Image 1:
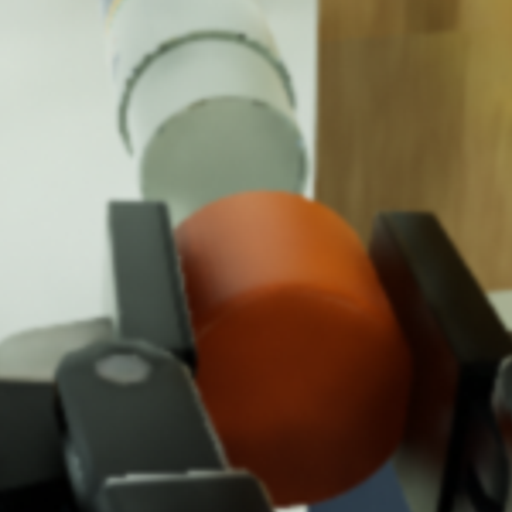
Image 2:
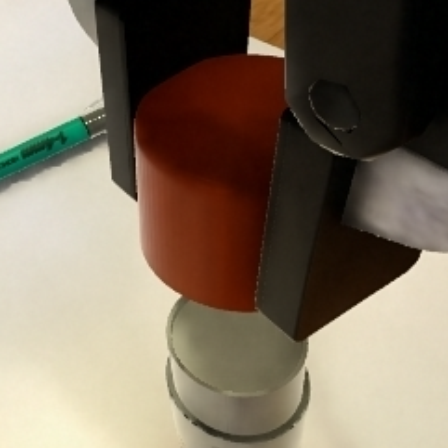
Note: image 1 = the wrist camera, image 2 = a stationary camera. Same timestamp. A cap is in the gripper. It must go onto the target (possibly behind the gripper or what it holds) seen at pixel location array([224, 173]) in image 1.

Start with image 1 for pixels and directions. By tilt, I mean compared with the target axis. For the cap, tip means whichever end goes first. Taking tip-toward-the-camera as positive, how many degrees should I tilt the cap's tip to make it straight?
7 degrees

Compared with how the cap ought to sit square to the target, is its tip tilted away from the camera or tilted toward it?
Away from the camera
